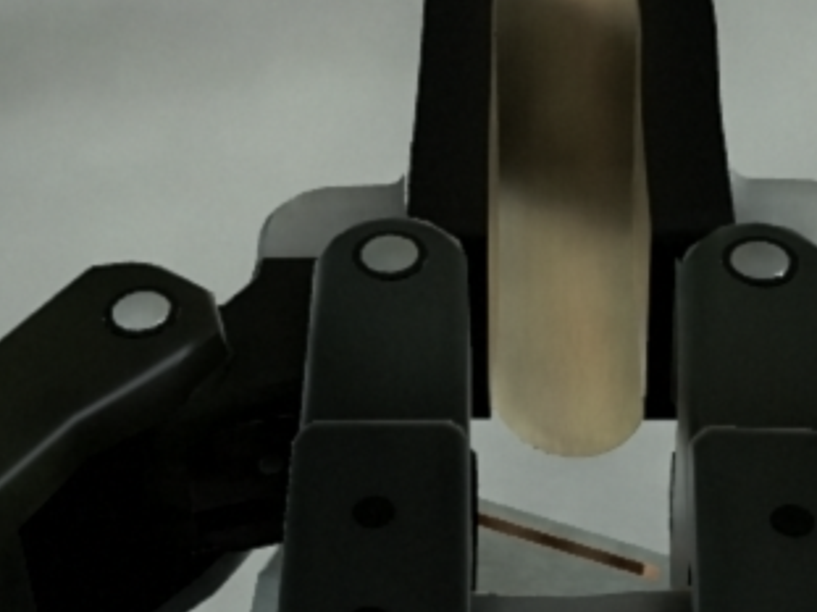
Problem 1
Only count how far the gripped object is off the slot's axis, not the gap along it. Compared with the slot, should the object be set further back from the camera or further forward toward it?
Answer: Further forward
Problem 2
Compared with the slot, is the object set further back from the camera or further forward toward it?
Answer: Further back
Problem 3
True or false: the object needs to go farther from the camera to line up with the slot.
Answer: False
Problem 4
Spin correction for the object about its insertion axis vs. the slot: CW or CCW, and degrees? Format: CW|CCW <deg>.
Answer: CCW 3
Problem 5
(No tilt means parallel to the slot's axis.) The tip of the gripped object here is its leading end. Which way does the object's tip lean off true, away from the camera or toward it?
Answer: Away
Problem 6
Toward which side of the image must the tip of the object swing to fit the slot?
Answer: Left
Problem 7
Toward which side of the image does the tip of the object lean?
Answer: Right
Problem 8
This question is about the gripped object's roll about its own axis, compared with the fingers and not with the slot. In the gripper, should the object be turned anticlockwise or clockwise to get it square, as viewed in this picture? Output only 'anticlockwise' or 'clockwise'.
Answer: anticlockwise
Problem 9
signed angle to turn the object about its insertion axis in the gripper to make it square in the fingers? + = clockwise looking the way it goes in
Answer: -14°
